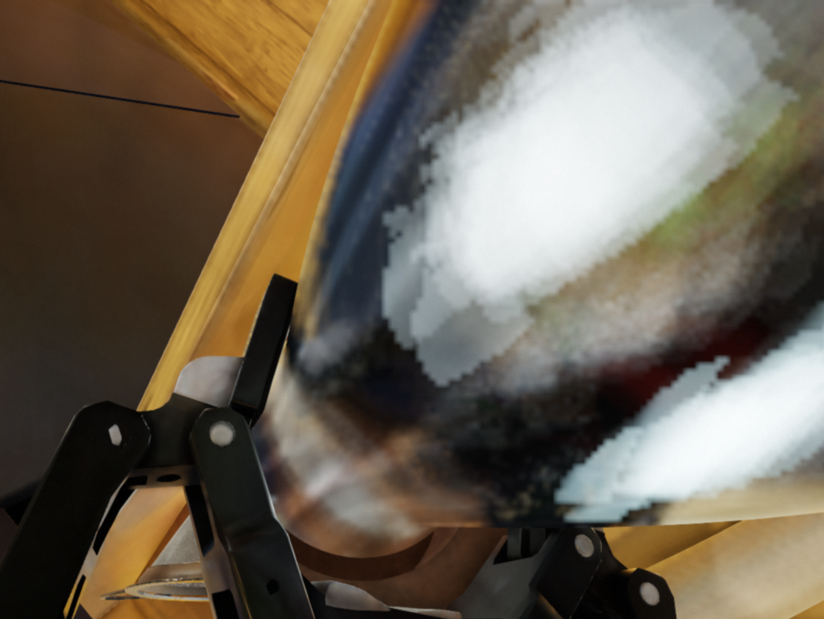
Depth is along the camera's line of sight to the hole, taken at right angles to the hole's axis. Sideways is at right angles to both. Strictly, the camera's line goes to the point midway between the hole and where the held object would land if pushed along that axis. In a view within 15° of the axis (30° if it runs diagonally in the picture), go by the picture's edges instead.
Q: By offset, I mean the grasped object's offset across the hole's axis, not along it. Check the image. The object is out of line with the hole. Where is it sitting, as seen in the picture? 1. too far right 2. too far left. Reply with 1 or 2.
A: 2

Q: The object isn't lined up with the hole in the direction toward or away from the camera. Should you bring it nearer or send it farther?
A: Nearer

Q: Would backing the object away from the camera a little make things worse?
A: Yes

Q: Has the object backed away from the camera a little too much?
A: Yes

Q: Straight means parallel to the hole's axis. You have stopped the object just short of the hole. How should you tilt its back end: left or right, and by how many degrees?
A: Left, 11°

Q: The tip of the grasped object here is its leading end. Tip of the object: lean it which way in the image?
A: Right

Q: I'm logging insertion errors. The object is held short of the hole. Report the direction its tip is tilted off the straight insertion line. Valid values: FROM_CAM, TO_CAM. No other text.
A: FROM_CAM

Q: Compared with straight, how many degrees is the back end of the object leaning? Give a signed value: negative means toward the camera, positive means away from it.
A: -4°
